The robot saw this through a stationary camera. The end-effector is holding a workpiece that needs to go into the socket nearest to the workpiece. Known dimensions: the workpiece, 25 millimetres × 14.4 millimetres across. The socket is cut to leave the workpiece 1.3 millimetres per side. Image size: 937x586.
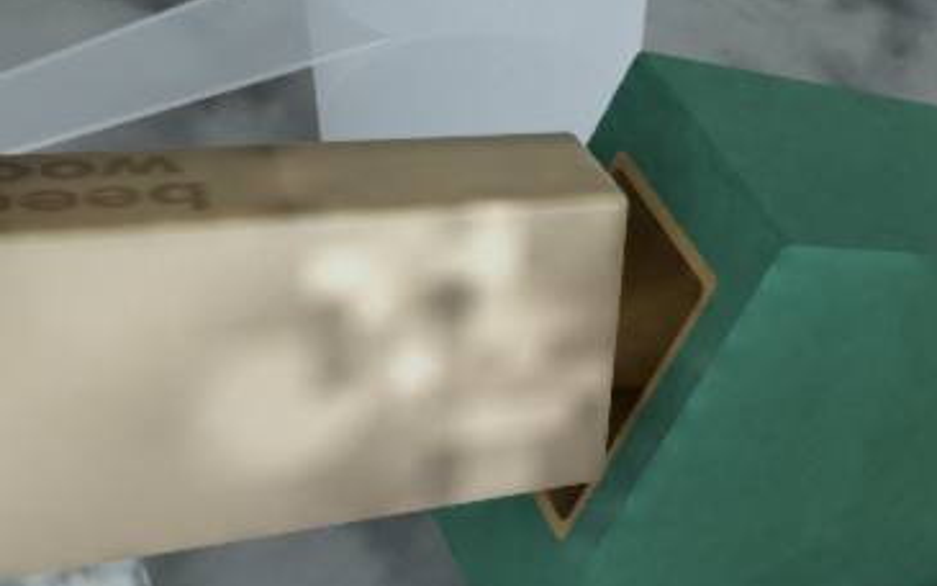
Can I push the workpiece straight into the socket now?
No. Tilt the workpiece's tail end 7° up in the image and 19° toward the camera, pivoting on its leading end. Twist it 16° clockwise, as seen from its tail end. Move the workpiece 3.4 mm down in the image and 10.3 mm away from the camera. Then push it straight in.

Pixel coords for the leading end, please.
(590, 303)

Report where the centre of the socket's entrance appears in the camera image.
(590, 343)

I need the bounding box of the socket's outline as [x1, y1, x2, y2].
[490, 164, 706, 525]

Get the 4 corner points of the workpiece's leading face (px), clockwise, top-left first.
(575, 127), (632, 195), (606, 483), (554, 395)

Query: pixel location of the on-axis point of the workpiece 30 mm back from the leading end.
(171, 346)

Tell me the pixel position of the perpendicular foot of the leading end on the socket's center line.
(515, 343)

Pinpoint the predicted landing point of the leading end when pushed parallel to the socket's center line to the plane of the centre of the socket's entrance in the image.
(666, 305)

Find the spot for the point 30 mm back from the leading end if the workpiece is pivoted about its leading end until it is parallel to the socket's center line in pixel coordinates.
(210, 292)

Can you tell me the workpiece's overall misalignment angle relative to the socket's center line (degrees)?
20°
